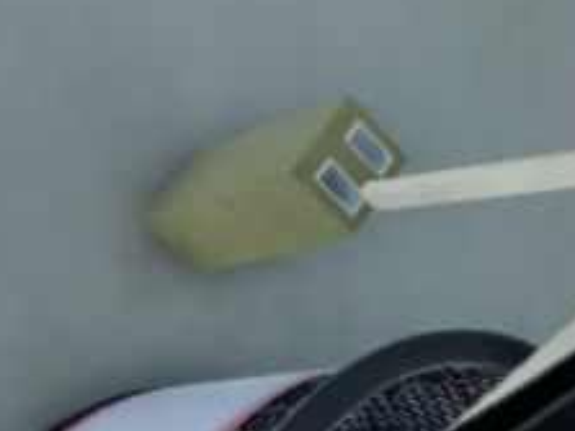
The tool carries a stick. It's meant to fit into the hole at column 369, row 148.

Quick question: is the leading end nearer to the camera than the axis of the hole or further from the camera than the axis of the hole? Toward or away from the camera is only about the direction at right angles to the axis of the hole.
Nearer
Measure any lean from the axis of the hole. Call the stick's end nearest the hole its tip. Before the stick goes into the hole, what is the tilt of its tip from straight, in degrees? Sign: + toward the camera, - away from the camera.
-6°
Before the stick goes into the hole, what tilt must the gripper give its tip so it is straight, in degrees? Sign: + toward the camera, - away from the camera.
+6°
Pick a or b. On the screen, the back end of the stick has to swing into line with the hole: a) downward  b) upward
b
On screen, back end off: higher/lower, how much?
Lower, 4°
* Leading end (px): (366, 197)
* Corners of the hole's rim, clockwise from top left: (360, 124), (389, 156), (378, 172), (348, 140)
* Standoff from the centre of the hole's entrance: 9 mm
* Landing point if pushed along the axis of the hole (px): (338, 204)
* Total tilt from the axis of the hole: 8 deg
